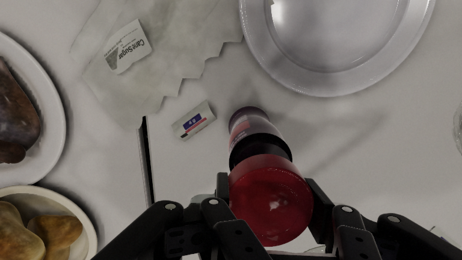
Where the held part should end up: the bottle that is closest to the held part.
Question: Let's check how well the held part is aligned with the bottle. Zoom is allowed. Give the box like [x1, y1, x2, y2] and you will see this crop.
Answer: [170, 100, 330, 260]
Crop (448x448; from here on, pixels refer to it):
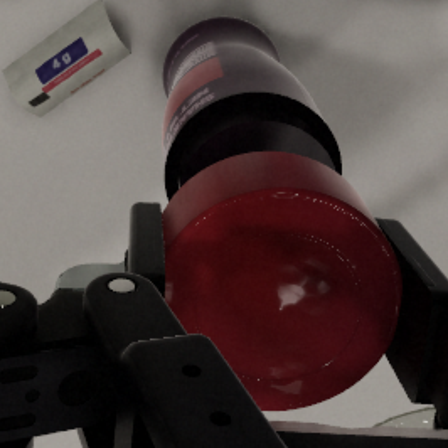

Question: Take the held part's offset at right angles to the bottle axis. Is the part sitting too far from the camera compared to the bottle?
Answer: No

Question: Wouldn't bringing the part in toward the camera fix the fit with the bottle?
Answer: No

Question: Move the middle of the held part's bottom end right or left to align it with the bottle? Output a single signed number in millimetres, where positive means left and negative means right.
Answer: -3.0

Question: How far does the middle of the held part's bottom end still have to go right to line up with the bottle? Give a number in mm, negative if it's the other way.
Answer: +3.0
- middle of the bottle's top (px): (259, 195)
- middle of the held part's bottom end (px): (263, 256)
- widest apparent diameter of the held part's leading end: 225 px
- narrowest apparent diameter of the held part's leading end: 201 px
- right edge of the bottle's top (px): (337, 173)
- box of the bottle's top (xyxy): [179, 120, 338, 264]
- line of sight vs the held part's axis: 30°
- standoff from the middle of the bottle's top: 32.7 mm
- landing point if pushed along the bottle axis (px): (245, 188)
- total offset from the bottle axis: 4.1 mm
